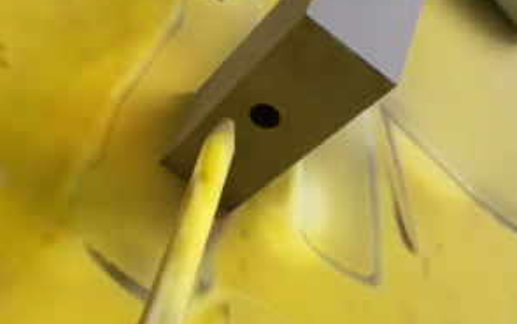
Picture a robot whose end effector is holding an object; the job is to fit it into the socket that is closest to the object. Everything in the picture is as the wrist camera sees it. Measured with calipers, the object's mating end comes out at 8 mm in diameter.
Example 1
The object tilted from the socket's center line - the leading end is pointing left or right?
left
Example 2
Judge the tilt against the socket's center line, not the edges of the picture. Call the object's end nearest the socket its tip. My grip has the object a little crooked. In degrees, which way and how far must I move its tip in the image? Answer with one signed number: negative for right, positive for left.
-4°
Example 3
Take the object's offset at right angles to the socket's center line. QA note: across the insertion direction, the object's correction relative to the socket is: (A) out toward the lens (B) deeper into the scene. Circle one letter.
B
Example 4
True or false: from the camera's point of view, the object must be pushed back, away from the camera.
True
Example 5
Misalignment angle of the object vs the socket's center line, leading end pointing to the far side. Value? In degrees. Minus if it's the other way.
10
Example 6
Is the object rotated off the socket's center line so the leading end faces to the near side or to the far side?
far side
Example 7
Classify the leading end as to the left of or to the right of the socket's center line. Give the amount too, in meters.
0.009 m left
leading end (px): [227, 123]
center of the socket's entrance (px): [264, 116]
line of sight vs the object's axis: 34°
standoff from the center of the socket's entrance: 0.016 m
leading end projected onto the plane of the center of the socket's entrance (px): [244, 87]
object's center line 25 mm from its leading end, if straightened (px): [196, 188]
